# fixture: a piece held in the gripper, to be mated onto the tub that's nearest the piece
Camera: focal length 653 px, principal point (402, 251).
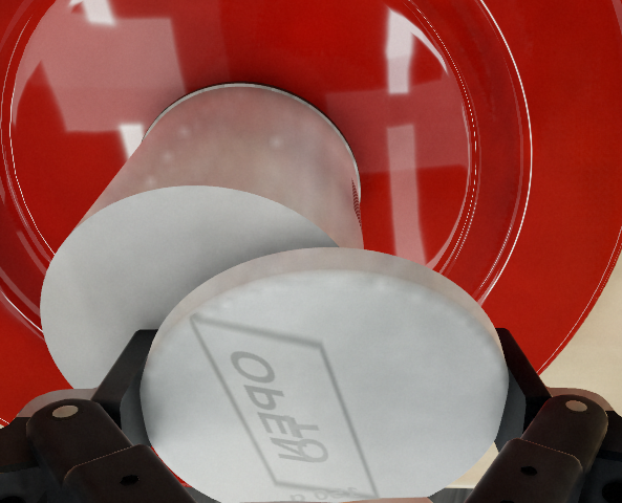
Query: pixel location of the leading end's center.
(330, 388)
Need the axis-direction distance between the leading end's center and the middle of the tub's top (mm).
11.2
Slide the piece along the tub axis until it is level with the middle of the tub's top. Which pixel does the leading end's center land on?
(330, 357)
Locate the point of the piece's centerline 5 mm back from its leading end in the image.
(330, 405)
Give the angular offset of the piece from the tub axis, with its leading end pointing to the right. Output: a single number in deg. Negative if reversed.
-1
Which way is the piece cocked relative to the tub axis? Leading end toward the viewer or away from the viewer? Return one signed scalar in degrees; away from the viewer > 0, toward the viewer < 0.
-7
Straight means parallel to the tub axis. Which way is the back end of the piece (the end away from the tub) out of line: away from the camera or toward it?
Away from the camera
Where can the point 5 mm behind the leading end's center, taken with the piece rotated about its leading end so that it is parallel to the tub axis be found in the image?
(330, 403)
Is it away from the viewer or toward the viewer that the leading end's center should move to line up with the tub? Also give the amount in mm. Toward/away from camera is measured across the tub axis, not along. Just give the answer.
4.6 mm toward
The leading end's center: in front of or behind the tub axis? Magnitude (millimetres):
4.6 mm behind
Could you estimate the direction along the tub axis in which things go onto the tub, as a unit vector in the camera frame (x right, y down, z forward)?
[-0.10, -0.48, 0.87]
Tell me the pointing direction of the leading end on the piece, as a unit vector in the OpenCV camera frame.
[-0.10, -0.58, 0.81]
